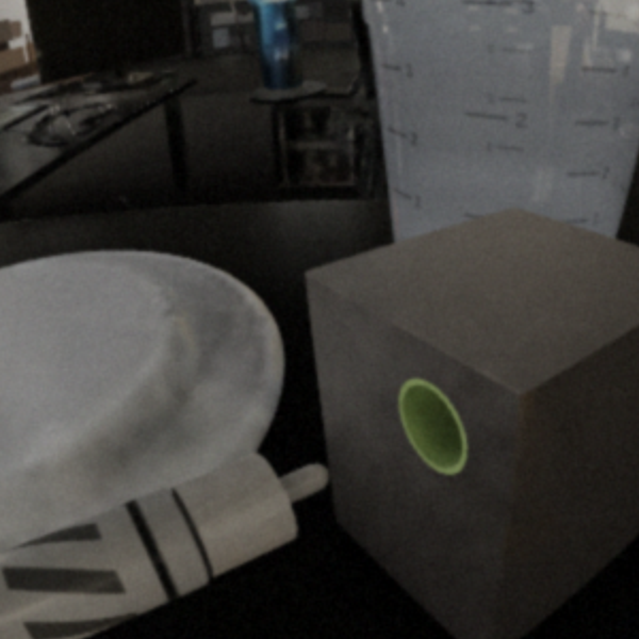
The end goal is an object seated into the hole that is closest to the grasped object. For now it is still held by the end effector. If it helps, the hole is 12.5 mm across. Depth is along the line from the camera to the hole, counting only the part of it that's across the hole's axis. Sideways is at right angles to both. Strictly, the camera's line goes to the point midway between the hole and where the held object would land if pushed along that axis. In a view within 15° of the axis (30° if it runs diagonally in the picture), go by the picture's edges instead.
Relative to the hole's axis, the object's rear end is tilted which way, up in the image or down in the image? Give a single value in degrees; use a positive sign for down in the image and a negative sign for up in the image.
-1
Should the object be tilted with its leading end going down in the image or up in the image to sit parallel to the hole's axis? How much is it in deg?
Up, 1°
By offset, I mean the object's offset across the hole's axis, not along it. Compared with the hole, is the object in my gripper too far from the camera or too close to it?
It's too close to the camera.
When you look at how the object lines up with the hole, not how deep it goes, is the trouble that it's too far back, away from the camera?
No
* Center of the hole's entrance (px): (431, 427)
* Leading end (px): (326, 471)
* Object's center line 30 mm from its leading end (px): (91, 575)
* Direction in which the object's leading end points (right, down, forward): [0.83, -0.32, 0.45]
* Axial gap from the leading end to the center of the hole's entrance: 17.4 mm
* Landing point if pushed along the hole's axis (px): (437, 415)
